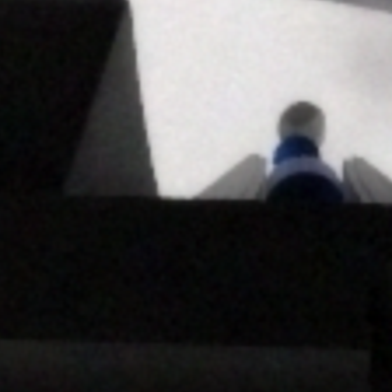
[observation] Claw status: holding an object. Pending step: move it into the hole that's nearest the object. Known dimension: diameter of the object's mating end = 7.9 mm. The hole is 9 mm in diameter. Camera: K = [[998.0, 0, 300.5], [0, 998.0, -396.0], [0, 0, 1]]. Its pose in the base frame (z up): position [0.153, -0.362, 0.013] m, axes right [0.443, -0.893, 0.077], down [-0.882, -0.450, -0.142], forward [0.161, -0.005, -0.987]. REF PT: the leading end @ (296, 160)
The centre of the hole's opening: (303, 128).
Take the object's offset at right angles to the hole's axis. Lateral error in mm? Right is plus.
-2.1 mm
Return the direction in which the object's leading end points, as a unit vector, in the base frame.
[-0.08, -0.07, -0.99]
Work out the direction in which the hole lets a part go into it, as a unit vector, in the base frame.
[0.00, 0.00, -1.00]
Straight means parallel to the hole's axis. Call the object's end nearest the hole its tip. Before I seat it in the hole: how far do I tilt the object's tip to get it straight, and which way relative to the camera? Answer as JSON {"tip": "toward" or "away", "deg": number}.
{"tip": "toward", "deg": 6}
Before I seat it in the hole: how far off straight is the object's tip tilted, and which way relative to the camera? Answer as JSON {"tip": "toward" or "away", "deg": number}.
{"tip": "away", "deg": 6}
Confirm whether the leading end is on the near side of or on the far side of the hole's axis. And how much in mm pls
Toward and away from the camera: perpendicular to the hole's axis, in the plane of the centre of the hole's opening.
2.2 mm to the near side
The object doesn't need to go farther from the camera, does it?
Yes, it does.
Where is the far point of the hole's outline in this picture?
(308, 154)
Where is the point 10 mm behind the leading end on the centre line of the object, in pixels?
(299, 179)
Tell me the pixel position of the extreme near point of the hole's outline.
(298, 102)
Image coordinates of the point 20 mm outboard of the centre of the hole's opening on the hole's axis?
(312, 174)
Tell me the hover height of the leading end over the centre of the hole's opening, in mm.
18.6
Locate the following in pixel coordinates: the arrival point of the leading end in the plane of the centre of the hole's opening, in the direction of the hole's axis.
(289, 118)
